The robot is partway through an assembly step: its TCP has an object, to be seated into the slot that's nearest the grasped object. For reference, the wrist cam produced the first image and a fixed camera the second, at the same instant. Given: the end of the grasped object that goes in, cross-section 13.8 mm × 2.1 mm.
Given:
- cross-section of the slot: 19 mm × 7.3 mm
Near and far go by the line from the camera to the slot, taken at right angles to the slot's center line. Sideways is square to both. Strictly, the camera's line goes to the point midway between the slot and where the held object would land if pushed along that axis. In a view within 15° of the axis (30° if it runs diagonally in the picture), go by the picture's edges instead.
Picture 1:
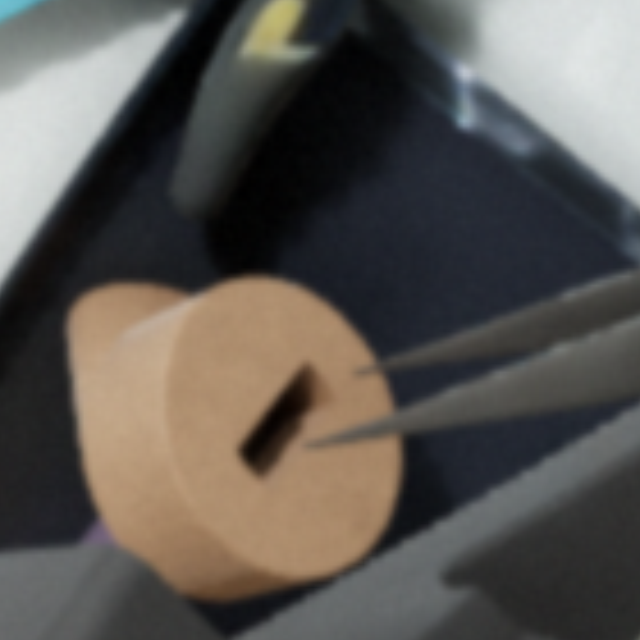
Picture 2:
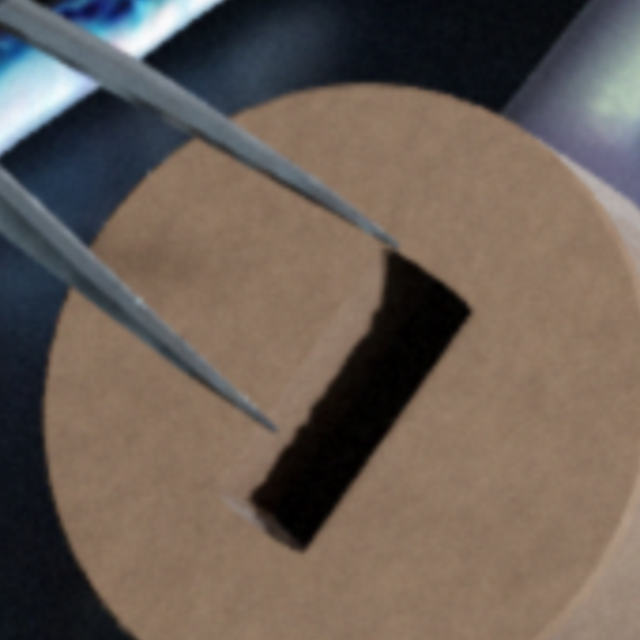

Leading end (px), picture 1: (329, 409)
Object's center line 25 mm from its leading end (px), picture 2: (196, 236)
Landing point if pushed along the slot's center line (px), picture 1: (268, 432)
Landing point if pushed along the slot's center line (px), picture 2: (395, 369)

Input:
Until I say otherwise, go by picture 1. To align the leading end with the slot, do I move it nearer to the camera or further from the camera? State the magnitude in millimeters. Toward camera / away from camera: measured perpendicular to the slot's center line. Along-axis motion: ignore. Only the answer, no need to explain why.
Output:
3.8 mm further

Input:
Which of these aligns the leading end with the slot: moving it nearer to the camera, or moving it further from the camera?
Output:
Further
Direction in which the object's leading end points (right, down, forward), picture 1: [-0.80, 0.24, 0.56]
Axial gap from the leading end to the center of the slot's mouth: 12.0 mm

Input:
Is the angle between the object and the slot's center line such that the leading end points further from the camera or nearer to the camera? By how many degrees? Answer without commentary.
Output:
1° further
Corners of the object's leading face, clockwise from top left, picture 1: (353, 370), (356, 375), (304, 450), (300, 446)
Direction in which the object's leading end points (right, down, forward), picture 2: [0.35, 0.25, 0.90]

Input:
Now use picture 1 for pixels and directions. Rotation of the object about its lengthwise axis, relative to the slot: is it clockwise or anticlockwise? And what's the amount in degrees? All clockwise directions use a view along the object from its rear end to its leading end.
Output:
3° anticlockwise

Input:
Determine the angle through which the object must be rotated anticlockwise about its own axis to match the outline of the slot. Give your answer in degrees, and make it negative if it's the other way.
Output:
-3
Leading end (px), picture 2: (336, 337)
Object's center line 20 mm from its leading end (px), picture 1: (446, 380)
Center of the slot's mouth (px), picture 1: (289, 425)
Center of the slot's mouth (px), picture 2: (343, 400)
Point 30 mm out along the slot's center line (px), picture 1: (453, 364)
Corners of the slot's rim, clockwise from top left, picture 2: (386, 242), (476, 306), (300, 558), (211, 492)

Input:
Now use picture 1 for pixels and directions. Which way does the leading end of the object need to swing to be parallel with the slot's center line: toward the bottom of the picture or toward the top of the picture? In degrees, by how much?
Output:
4° down
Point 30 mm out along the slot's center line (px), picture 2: (186, 318)

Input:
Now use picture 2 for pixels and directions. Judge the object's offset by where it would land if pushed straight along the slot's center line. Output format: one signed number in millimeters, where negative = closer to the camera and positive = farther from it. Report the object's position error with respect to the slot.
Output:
-2.1

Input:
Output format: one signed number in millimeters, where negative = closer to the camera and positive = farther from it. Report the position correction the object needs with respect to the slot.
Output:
2.1
